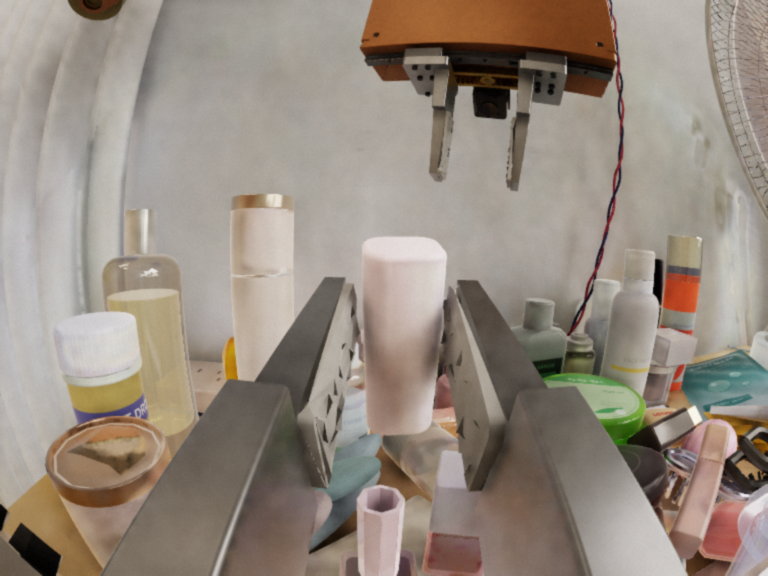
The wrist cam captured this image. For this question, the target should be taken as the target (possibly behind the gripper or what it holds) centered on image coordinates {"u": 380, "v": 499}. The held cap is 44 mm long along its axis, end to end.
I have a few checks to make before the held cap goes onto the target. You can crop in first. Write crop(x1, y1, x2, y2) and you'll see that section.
crop(230, 136, 670, 576)
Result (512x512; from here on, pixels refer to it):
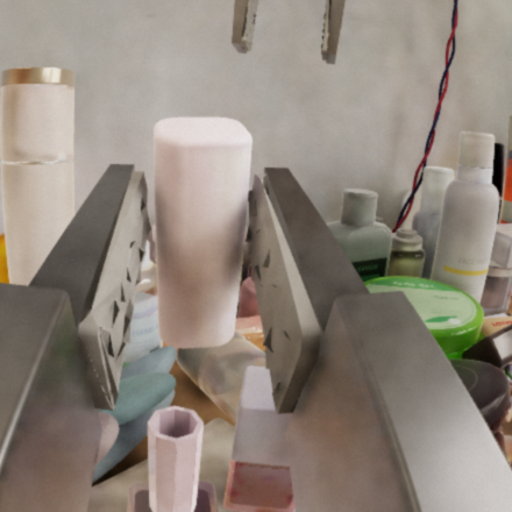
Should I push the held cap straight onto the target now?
No. Tilt the held cap's back end 14° to the far side, pivoting on its lower end. Move the held cap 3.7 mm left. Then guide it straight on.
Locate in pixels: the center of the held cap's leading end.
[195, 322]
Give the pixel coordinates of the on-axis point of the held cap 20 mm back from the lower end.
[198, 246]
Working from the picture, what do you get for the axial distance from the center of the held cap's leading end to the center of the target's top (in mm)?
31.2
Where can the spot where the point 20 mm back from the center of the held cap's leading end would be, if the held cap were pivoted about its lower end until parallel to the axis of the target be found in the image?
[198, 236]
